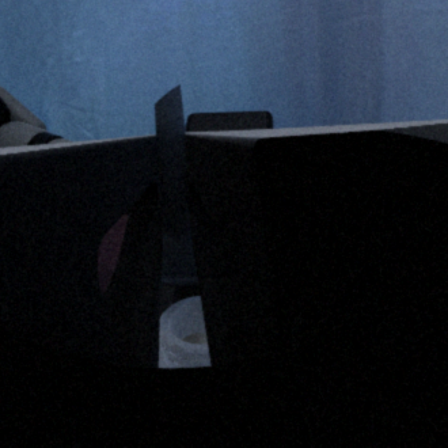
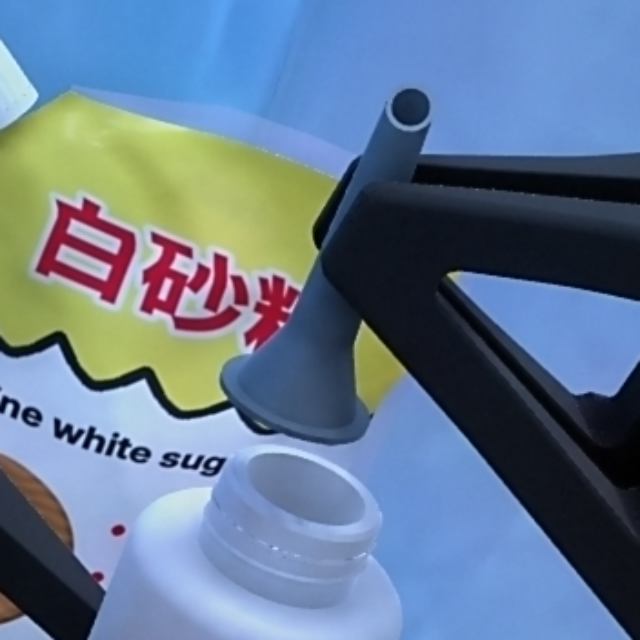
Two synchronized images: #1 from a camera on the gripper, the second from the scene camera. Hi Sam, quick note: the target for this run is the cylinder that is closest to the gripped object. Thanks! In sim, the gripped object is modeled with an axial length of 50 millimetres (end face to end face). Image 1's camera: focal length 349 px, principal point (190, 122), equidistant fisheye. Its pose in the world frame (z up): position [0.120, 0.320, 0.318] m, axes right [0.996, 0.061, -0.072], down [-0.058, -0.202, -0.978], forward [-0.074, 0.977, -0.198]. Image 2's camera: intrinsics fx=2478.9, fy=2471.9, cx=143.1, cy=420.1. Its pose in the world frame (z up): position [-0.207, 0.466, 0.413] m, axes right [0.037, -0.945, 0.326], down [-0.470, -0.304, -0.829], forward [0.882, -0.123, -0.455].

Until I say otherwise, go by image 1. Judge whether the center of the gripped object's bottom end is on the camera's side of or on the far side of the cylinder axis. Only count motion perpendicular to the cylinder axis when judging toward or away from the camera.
Far side
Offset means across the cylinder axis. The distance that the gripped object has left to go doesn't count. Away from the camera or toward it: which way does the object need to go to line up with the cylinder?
toward
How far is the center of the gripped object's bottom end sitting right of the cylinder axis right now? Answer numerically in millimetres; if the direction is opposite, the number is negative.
-4.3
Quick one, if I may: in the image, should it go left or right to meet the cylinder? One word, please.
right
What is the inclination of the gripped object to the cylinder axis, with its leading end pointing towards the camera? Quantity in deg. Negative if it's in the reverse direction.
1
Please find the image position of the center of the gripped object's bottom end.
(181, 263)
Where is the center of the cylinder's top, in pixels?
(201, 320)
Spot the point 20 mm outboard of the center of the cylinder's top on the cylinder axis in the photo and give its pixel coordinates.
(197, 265)
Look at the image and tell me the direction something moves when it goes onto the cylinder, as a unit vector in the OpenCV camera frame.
[0.07, 0.98, 0.20]
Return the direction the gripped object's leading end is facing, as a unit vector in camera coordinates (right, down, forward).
[0.06, 0.98, 0.18]
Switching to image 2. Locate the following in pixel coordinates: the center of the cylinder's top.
(306, 488)
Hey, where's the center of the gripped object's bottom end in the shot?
(293, 401)
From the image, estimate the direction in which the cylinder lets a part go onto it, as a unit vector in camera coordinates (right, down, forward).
[-0.33, 0.83, 0.45]
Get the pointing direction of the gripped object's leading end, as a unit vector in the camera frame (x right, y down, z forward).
[-0.31, 0.84, 0.45]
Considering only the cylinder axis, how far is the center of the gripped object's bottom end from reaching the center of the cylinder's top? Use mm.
15.5 mm
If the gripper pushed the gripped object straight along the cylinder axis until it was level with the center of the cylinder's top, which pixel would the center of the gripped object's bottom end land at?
(256, 489)
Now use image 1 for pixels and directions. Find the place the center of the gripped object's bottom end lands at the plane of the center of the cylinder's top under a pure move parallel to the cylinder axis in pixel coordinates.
(185, 303)
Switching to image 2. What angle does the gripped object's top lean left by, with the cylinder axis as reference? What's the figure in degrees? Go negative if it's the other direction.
1
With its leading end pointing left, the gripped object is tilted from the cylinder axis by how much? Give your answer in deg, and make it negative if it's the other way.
-1
